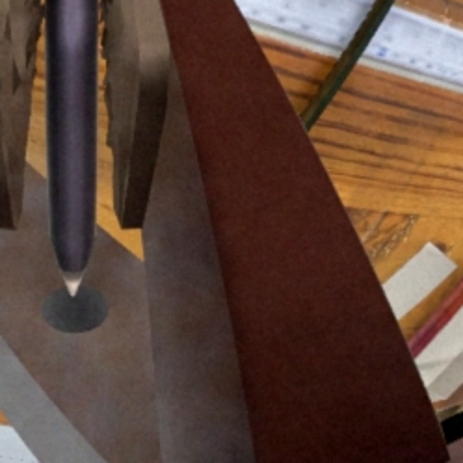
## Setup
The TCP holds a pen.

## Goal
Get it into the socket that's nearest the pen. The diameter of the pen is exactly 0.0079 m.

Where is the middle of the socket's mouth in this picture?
(74, 308)

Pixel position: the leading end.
(72, 294)

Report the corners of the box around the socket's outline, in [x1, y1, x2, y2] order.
[40, 285, 109, 333]

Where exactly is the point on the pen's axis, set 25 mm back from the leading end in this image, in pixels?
(72, 193)

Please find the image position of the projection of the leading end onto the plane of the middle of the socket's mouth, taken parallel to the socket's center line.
(72, 297)

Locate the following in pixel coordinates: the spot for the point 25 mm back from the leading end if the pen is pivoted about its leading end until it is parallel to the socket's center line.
(69, 194)

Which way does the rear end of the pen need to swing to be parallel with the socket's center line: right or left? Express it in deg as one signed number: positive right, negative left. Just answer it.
-1

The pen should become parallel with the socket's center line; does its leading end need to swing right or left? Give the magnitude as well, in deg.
right, 1 degree

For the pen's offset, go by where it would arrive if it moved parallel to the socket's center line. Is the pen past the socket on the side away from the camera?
Yes

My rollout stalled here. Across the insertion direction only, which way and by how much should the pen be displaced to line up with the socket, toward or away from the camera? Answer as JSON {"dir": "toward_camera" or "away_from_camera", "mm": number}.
{"dir": "toward_camera", "mm": 3}

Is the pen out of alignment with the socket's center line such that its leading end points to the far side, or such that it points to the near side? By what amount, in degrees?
near side, 1 degree

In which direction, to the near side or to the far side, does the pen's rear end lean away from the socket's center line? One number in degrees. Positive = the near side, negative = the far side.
-1

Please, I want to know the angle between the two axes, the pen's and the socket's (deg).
1 degree
